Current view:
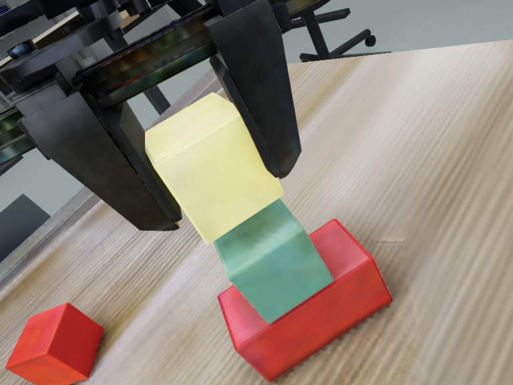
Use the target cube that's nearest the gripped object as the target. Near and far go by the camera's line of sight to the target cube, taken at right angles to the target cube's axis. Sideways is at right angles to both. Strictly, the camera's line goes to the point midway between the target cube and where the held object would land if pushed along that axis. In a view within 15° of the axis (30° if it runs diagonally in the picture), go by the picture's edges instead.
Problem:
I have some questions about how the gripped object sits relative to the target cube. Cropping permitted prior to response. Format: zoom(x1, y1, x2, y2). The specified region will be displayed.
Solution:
zoom(60, 60, 310, 310)
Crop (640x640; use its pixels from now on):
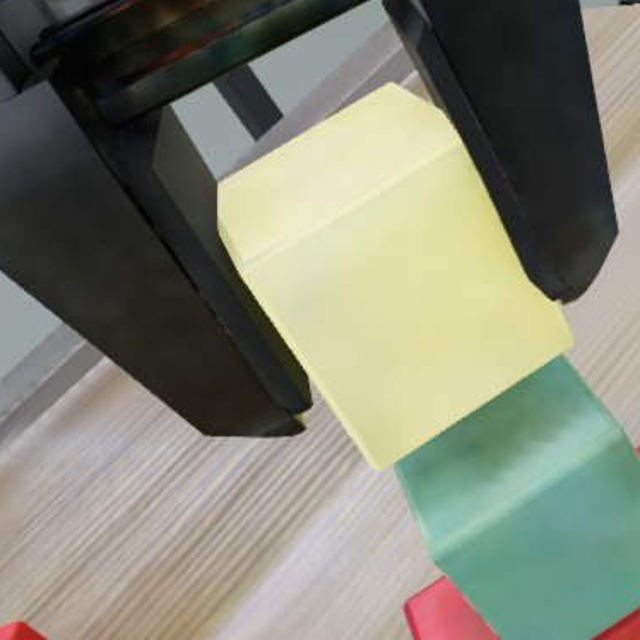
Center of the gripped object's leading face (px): [438, 360]
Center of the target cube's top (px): [489, 430]
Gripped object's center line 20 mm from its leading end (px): [368, 238]
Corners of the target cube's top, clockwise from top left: [376, 431], [539, 322], [624, 428], [427, 559]
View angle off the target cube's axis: 52°
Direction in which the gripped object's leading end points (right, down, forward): [0.39, 0.75, 0.54]
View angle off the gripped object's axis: 58°
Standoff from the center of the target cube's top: 11.7 mm
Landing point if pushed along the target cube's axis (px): [479, 418]
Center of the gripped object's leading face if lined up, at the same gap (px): [447, 371]
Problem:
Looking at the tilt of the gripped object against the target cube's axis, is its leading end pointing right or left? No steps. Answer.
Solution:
Left
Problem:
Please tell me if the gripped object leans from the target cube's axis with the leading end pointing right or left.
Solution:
Left
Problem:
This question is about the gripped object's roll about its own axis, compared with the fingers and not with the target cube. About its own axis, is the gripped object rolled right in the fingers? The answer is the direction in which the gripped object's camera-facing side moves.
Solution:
Yes
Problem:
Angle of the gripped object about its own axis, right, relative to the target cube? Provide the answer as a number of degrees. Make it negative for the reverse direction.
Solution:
+6
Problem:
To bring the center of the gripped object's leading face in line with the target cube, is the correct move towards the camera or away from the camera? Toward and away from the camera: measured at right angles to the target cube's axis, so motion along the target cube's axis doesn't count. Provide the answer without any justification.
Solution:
Towards
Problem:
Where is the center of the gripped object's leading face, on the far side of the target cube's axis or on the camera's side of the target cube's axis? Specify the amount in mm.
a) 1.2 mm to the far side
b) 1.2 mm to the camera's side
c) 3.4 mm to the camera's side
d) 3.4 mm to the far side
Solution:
d
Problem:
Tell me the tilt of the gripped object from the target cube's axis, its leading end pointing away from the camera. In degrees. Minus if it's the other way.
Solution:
-1
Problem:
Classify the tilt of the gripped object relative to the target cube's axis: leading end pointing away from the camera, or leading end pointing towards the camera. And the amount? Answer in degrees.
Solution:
1° towards
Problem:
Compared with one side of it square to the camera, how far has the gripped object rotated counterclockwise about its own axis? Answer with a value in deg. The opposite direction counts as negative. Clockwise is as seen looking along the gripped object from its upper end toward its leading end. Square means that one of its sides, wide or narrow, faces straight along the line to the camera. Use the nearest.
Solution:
+5
